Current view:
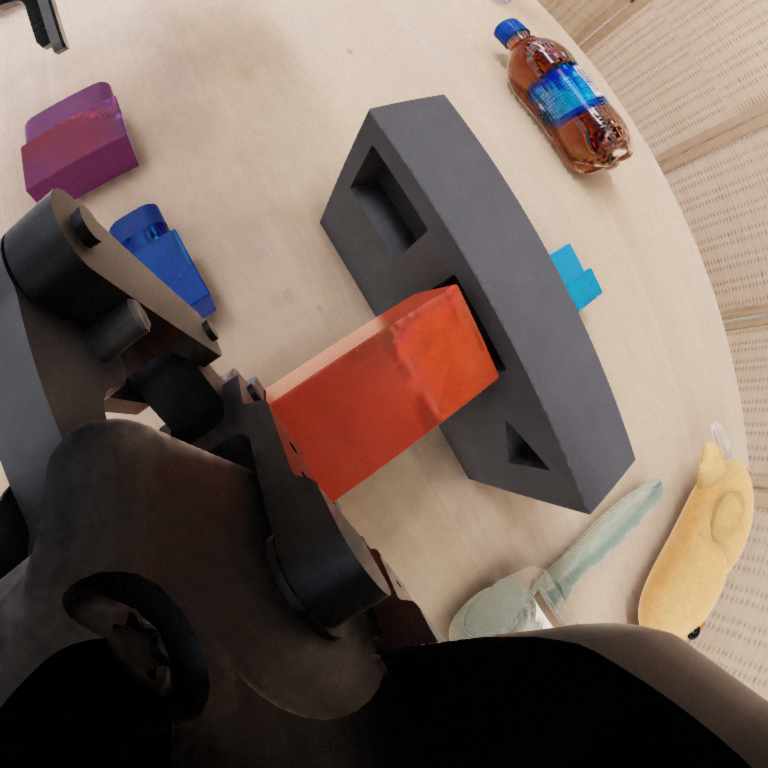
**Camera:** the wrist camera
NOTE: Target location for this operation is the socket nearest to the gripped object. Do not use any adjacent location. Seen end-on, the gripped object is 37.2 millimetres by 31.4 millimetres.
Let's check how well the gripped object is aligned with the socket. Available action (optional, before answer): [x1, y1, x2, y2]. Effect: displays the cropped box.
[260, 190, 630, 560]
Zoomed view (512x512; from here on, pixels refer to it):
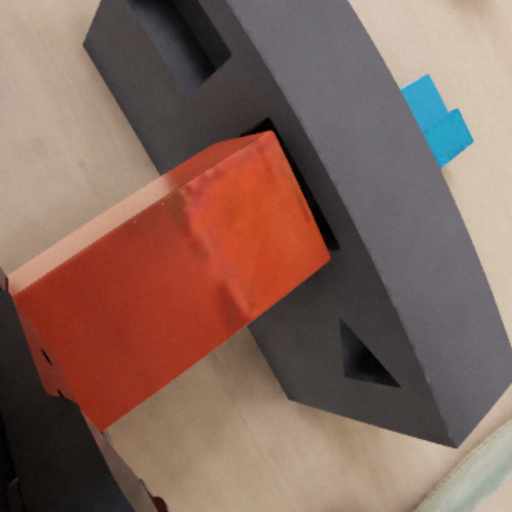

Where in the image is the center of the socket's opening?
(274, 194)

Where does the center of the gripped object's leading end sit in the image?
(272, 195)

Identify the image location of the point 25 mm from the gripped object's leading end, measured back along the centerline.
(201, 244)

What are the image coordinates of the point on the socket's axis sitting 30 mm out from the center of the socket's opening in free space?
(189, 248)

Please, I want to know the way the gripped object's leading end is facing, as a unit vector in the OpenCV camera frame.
[0.80, -0.55, 0.25]

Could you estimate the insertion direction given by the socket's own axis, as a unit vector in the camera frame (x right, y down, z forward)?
[0.80, -0.52, 0.30]

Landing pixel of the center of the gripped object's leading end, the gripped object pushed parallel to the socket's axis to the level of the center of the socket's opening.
(278, 192)

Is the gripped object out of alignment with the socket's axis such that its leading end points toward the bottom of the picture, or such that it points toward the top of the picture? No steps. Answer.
up

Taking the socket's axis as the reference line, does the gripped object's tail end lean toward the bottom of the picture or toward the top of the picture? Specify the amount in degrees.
2° down

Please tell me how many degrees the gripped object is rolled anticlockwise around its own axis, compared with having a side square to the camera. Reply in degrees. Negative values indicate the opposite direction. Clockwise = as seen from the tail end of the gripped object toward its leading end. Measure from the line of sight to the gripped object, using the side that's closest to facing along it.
-17

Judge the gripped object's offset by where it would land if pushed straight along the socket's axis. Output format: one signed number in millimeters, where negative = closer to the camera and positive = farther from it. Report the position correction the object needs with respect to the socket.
2.6

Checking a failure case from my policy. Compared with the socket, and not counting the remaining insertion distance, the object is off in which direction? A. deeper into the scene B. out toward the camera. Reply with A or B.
B

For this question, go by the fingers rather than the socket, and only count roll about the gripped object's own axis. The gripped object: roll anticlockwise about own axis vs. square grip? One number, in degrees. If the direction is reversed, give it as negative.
1

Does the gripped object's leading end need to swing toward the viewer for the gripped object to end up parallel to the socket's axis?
no

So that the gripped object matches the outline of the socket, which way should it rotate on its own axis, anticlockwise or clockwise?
anticlockwise

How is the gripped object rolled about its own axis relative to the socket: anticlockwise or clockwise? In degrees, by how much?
9° clockwise

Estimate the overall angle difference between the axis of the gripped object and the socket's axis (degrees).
4
